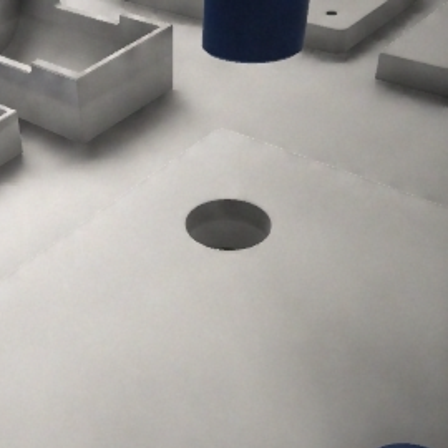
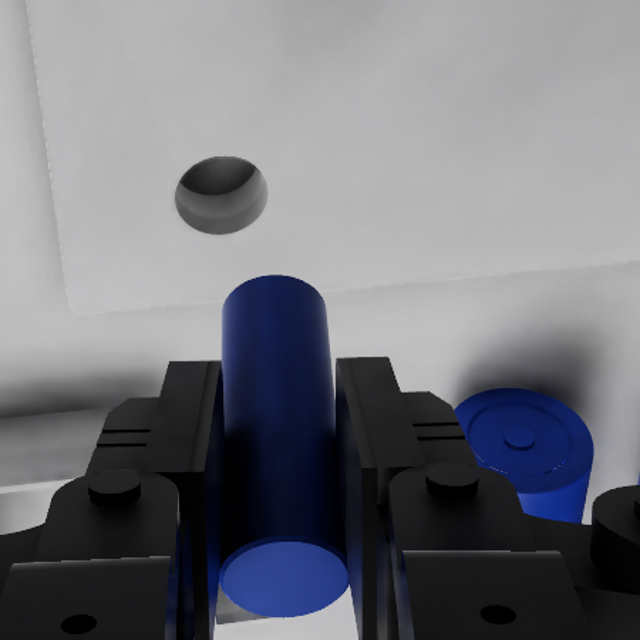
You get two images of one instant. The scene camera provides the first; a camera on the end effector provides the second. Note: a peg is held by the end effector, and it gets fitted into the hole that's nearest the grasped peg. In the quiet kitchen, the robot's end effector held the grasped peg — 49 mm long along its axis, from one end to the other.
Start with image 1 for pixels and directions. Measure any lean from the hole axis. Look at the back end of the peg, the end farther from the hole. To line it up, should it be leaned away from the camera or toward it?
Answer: Toward it
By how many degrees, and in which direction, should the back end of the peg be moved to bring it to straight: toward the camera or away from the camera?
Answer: 7°, toward the camera
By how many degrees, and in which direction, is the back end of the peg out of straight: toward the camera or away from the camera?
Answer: 7°, away from the camera
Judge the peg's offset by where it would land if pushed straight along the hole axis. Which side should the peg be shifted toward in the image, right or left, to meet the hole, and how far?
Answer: Left, 2 mm
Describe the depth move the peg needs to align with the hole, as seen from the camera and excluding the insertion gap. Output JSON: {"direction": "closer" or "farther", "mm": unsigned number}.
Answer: {"direction": "farther", "mm": 6}
